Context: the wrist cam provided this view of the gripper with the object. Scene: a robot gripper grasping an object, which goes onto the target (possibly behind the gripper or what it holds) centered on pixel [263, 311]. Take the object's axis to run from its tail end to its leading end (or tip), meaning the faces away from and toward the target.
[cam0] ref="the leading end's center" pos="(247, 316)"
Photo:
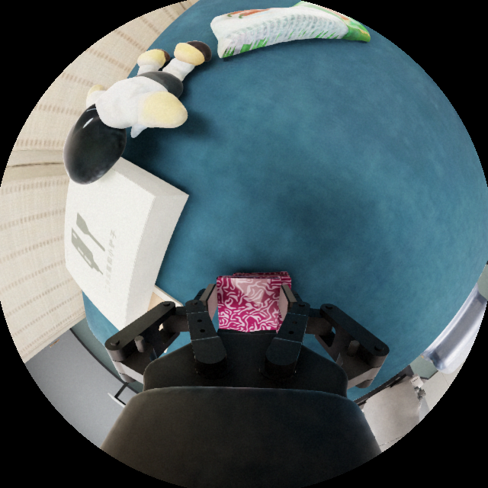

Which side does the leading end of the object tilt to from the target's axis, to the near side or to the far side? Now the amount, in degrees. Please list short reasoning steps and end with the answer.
Leading end at (247, 316)
10 mm back along its center line: (247, 322)
If it were straight, that would be at (245, 322)
The difference has a component of 0.8 px to the near side
At about 0.74 px/mm, that's 0.8 / 0.74 = 1.1 mm
Its tail end leans asin(1.1 / 10) = 6° that way, so its leading end points to the far side
Answer: 6° to the far side

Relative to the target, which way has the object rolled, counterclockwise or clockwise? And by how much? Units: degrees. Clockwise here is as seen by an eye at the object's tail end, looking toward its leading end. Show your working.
Across its leading end, its midline runs from (218, 314) to (276, 316)
Matched to the target, that would run from (218, 316) to (276, 314)
So it's rolled about 5° clockwise
Answer: 5° clockwise

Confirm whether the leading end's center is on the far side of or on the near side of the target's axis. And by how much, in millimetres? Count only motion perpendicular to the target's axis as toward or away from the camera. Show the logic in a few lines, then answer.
Leading end at (247, 316), target at (263, 311)
Gap along the axis ≈ 18.6 mm
Pushed straight on, it lands at (250, 305)
Its miss has a component of 3.4 px to the near side
Scale that way ≈ 0.71 px/mm
Offset = 3.4 / 0.71 = 4.8 mm
Answer: 4.8 mm to the near side

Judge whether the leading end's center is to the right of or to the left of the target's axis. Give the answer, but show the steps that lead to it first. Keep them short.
Leading end at (247, 316), target at (263, 311)
Gap along the axis ≈ 18.6 mm
Pushed straight on, it lands at (250, 305)
Its miss has a component of 13.5 px left
Scale that way ≈ 0.93 px/mm
Offset = 13.5 / 0.93 = 14.5 mm
Answer: left

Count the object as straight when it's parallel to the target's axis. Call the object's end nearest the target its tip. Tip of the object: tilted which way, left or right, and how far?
9° to the left
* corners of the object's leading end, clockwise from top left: (216, 274), (280, 276), (271, 346), (220, 345)
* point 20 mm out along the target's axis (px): (260, 323)
